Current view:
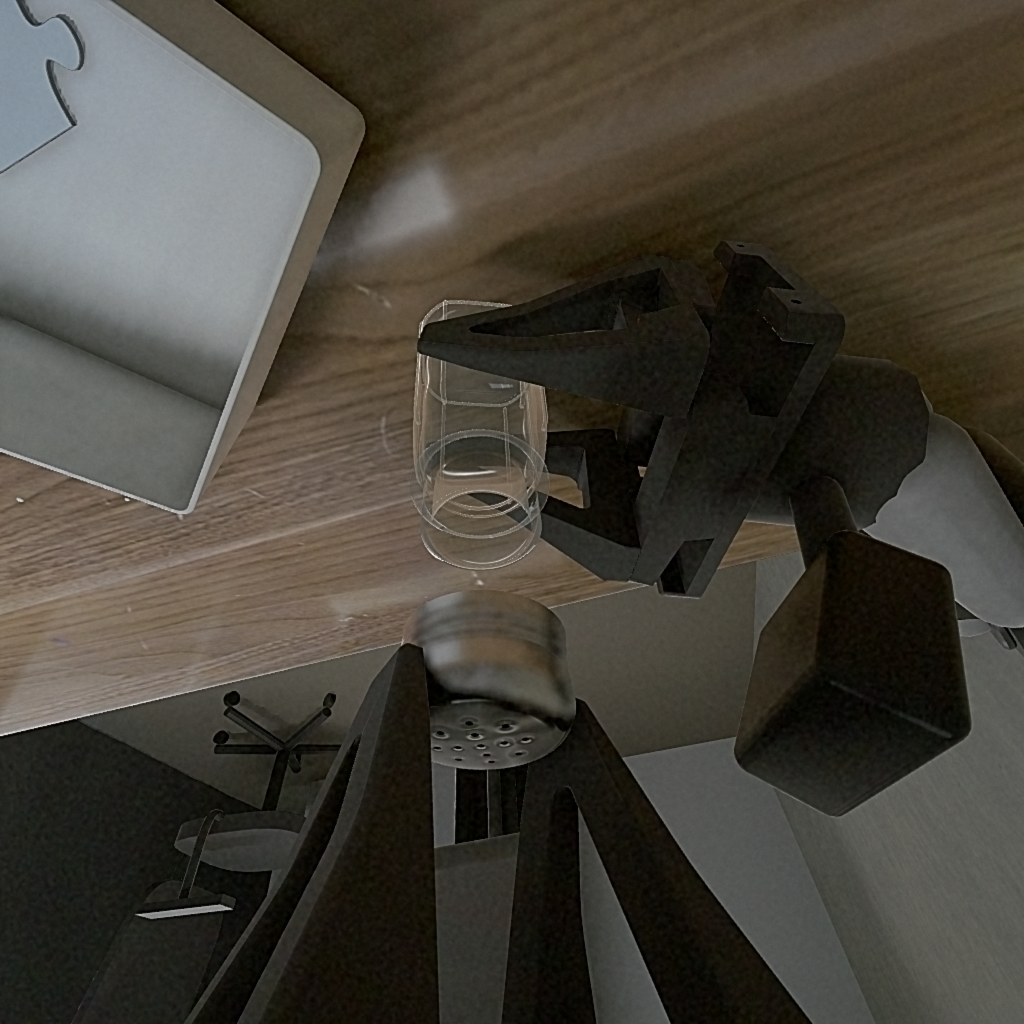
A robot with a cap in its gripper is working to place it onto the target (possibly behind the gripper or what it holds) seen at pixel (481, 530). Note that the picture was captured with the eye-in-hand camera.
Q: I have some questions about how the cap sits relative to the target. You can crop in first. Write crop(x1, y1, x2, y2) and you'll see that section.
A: crop(250, 370, 710, 830)
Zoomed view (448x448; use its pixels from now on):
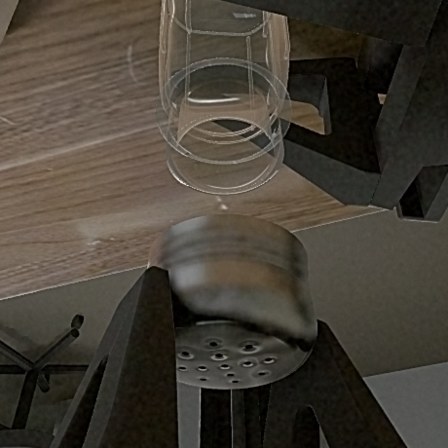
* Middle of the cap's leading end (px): [228, 263]
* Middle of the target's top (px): [225, 156]
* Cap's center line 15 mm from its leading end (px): [226, 331]
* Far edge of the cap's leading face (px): [229, 304]
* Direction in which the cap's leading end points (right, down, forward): [-0.01, -0.67, 0.74]
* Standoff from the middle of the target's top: 30 mm
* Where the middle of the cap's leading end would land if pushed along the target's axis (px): [226, 161]
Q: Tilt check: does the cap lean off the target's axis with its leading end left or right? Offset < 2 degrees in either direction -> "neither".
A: Right
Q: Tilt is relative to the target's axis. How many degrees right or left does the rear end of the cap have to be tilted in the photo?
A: 3° right.
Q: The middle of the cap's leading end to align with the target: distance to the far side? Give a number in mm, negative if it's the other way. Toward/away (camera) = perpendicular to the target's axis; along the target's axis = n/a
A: -2
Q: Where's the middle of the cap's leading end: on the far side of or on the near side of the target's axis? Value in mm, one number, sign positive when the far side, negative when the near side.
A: 2
